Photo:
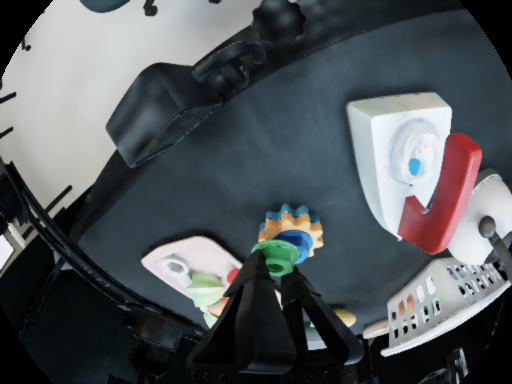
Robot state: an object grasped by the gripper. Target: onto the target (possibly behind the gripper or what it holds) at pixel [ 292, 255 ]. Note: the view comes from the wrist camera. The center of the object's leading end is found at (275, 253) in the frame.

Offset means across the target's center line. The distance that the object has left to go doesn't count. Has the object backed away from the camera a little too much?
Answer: No
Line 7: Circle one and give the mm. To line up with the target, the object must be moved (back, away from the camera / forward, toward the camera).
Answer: Back, away from the camera, 12.0 mm
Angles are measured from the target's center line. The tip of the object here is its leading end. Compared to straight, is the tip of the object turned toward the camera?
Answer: Yes
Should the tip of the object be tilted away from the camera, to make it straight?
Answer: Yes
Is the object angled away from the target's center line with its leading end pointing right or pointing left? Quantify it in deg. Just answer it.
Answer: right, 2.8 degrees
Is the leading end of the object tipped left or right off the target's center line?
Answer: right
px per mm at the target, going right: 1.3
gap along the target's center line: 0.58 cm
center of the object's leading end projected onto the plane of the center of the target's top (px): (275, 246)
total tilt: 4.9 degrees
